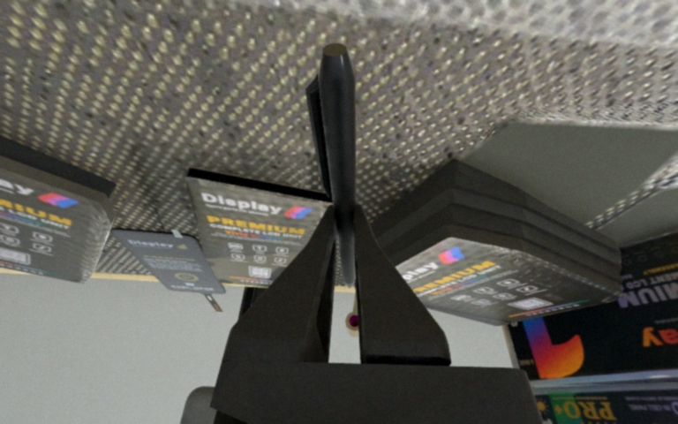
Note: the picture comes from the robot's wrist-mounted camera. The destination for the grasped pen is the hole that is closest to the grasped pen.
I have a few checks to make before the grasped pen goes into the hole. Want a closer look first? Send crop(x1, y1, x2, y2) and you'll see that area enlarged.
crop(290, 270, 390, 370)
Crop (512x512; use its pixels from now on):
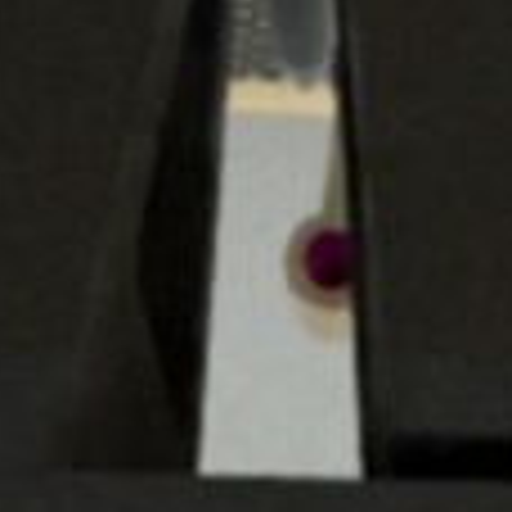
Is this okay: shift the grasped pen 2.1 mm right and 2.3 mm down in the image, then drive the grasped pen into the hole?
Yes. It's already straight, so go ahead.
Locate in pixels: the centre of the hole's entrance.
(332, 259)
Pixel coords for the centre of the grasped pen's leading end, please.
(306, 88)
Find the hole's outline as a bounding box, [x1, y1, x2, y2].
[306, 232, 358, 286]
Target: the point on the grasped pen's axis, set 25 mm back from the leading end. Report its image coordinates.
(302, 25)
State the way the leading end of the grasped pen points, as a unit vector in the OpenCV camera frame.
[0.05, 0.54, 0.84]
